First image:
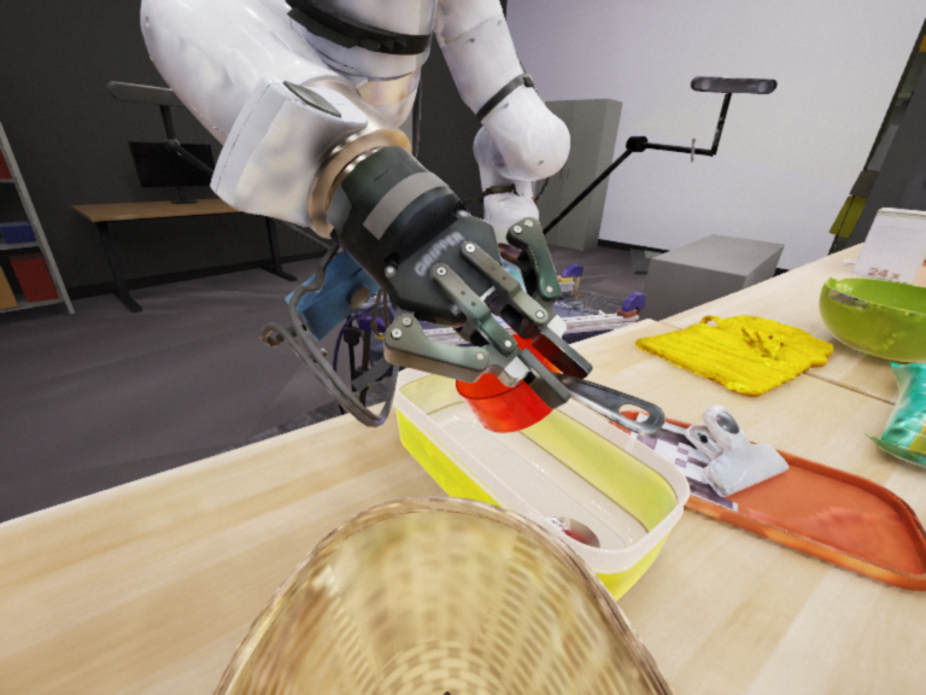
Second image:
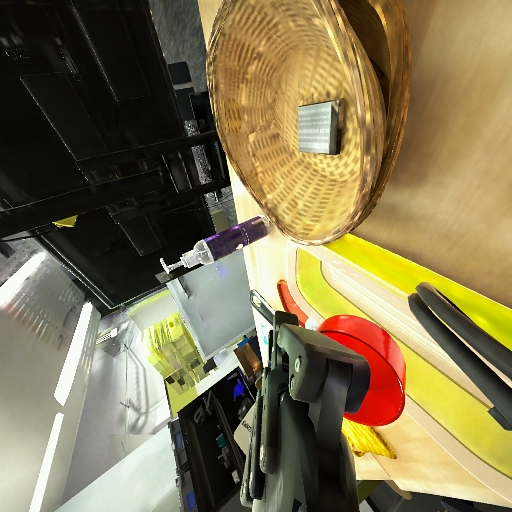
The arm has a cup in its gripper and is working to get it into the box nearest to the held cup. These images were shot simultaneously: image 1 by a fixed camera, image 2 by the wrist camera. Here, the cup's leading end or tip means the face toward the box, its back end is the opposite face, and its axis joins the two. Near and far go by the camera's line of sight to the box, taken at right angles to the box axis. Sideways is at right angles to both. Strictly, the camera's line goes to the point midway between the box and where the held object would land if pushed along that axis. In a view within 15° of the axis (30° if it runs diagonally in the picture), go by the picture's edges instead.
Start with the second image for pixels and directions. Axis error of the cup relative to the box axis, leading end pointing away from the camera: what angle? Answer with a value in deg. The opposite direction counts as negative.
+28

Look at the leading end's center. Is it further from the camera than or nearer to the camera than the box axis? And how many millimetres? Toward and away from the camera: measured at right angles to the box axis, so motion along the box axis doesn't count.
further, 0.2 mm

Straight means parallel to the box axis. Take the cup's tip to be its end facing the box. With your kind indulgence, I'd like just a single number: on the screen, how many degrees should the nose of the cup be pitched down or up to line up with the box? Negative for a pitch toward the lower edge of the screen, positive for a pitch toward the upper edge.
-12°

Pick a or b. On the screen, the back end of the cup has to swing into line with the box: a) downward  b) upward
b
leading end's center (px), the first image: [520, 398]
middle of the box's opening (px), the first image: [516, 420]
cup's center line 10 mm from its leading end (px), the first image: [514, 389]
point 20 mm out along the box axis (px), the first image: [519, 398]
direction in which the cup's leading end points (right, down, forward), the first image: [0.47, 0.77, 0.43]
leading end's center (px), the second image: [355, 351]
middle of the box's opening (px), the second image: [370, 339]
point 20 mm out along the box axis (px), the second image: [356, 352]
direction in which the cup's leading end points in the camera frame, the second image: [0.63, -0.18, 0.76]
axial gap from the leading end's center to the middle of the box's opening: 20.0 mm
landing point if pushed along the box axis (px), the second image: [369, 338]
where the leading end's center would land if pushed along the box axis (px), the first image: [517, 420]
